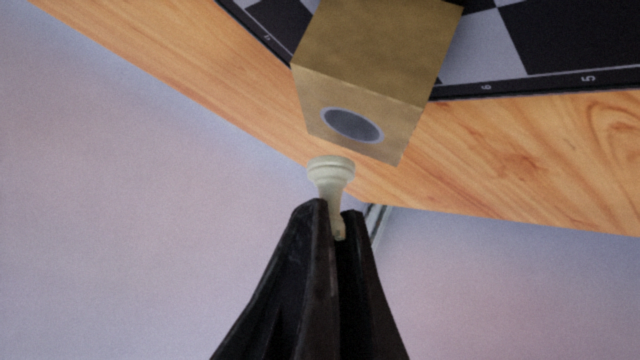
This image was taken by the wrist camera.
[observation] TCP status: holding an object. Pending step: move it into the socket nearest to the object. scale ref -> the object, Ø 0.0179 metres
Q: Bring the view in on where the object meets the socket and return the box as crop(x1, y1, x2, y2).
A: crop(220, 80, 400, 260)
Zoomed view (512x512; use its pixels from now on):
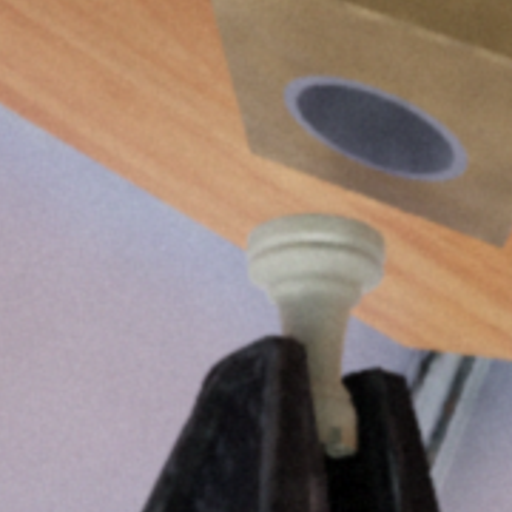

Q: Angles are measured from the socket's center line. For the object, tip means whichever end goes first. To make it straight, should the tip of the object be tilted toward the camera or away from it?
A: The tip should be tilted 9° toward the camera.

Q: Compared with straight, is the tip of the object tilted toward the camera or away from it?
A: The tip is tilted 9° away from the camera.

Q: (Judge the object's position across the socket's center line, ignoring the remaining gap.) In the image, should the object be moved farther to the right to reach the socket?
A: Yes

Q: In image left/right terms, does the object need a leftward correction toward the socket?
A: No

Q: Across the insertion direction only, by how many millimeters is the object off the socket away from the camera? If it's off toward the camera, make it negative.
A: +6 mm

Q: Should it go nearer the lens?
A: Yes

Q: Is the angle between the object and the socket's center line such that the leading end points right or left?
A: Left

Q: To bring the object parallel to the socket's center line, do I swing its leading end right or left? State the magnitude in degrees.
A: 20 deg right

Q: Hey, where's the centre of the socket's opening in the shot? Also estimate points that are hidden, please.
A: (374, 131)

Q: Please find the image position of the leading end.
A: (316, 240)

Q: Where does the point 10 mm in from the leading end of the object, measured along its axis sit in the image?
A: (314, 313)

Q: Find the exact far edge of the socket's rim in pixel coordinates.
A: (361, 158)

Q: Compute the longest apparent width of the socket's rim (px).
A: 169

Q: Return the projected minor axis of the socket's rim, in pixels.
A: 65

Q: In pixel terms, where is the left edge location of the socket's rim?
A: (296, 97)

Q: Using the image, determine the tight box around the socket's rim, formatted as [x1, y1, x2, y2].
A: [297, 84, 454, 174]

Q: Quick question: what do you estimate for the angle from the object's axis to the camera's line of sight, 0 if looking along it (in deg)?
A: 68

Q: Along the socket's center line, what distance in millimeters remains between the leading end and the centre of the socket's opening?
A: 14 mm

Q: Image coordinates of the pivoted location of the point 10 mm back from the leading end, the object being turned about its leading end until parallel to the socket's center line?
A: (285, 309)

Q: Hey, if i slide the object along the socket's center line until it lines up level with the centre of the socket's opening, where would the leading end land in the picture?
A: (359, 143)
